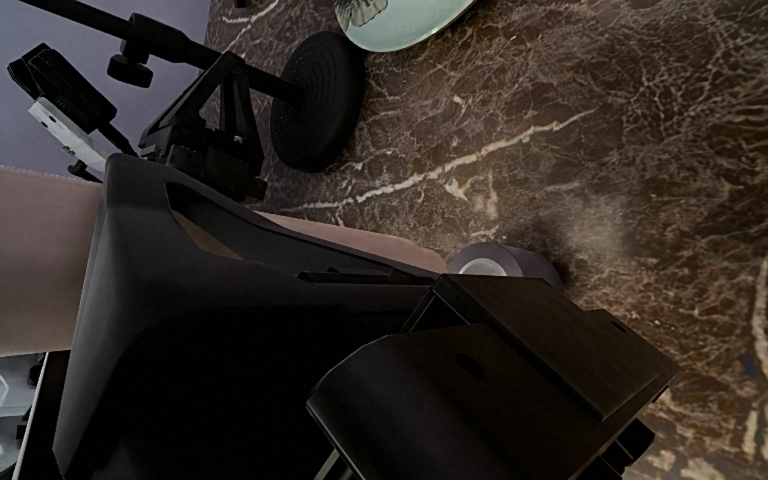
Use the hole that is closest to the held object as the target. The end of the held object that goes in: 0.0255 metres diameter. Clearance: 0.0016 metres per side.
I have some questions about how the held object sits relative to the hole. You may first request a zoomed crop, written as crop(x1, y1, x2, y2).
crop(350, 210, 530, 390)
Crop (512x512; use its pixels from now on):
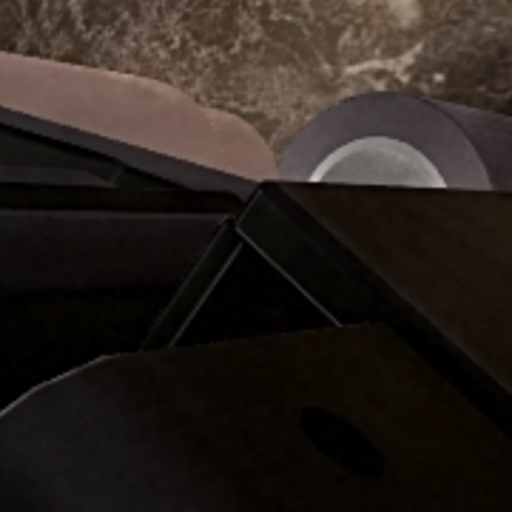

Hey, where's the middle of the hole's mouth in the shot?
(370,236)

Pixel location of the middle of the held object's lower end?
(208,192)

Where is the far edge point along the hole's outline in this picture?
(302,227)

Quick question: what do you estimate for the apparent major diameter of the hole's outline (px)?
177

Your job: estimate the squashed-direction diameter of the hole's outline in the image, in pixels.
144

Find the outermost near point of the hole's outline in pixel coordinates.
(446,245)

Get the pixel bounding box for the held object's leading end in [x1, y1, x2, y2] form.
[139, 109, 283, 276]

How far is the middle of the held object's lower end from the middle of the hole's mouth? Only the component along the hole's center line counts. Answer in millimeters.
32.5 mm

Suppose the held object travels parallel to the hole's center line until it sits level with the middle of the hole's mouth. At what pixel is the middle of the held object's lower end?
(341,209)

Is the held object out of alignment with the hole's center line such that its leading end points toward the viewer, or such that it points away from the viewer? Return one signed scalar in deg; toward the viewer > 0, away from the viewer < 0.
-13

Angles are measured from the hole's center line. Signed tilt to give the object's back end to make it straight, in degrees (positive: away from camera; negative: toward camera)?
+13°

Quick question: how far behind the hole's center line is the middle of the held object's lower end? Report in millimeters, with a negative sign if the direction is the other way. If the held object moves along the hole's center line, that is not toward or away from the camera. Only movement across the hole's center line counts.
6.4

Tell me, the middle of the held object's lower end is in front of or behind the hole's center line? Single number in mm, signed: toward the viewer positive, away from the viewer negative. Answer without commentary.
-6.4
